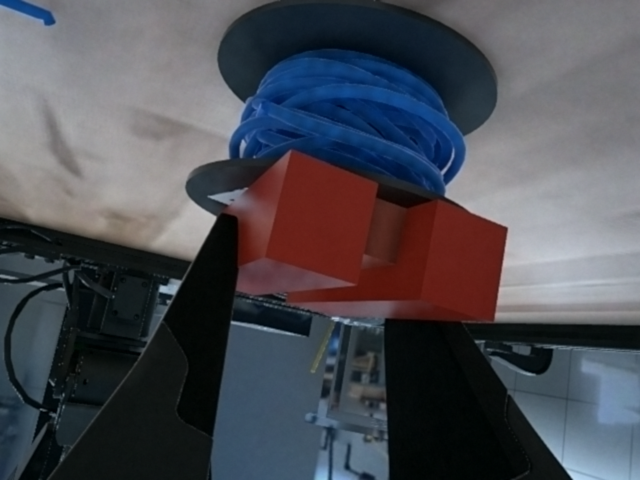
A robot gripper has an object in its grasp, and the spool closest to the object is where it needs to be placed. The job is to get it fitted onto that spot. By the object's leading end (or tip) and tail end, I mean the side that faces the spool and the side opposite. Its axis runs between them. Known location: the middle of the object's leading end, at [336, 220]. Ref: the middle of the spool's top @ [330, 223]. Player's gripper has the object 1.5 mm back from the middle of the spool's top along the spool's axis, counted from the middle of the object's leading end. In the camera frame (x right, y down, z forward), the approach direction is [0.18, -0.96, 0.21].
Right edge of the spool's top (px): [475, 248]
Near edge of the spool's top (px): [338, 175]
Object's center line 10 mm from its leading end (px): [326, 262]
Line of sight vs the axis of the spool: 76°
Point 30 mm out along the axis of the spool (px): [308, 345]
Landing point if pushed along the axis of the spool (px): [337, 214]
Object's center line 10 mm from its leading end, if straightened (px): [328, 263]
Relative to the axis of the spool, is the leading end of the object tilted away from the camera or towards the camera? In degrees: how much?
0°
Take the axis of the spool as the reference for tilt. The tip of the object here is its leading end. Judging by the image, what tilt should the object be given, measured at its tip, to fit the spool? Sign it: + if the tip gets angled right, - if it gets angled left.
-2°
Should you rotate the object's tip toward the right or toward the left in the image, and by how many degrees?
Toward the left, 2°
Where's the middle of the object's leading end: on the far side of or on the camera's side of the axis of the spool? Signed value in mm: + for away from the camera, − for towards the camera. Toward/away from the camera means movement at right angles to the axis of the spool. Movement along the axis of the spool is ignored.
-9.1
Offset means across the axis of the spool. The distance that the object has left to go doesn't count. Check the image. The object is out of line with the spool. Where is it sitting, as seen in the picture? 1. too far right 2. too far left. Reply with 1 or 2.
1
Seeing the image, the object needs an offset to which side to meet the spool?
The left
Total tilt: 2°
